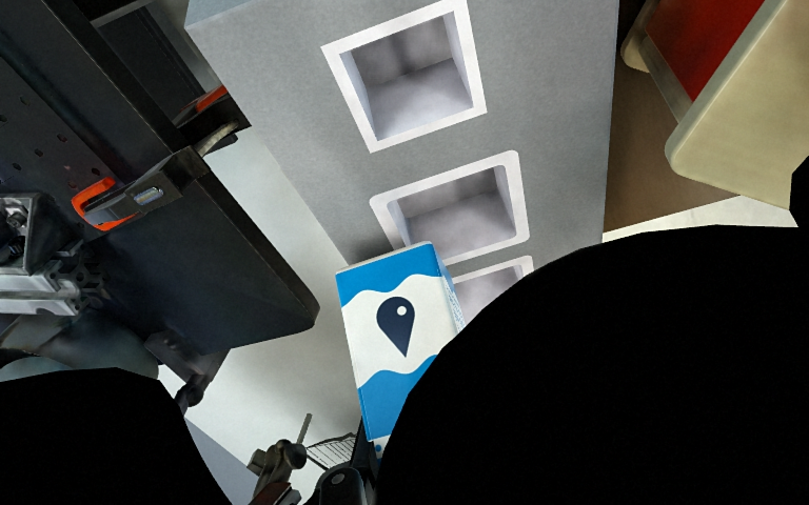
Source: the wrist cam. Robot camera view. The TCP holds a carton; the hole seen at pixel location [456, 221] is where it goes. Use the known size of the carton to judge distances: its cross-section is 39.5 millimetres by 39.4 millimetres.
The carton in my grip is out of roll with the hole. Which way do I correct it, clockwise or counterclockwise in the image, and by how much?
Clockwise, by 2.1°.
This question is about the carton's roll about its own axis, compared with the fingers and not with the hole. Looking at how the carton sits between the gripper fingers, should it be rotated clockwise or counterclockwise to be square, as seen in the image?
Clockwise
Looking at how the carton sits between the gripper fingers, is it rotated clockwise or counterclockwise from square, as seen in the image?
Counterclockwise
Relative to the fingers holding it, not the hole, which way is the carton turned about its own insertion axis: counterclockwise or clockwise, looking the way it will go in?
Counterclockwise
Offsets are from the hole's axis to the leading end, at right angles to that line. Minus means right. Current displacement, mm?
29 mm
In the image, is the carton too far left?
Yes
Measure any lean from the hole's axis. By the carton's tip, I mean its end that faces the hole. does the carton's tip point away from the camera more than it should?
no
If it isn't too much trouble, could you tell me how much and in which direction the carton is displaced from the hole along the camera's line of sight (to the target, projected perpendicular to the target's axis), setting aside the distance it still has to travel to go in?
13 mm away from the camera
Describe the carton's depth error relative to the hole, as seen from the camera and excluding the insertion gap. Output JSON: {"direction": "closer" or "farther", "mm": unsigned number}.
{"direction": "farther", "mm": 13}
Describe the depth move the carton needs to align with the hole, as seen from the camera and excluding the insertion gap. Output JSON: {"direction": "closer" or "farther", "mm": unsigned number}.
{"direction": "closer", "mm": 13}
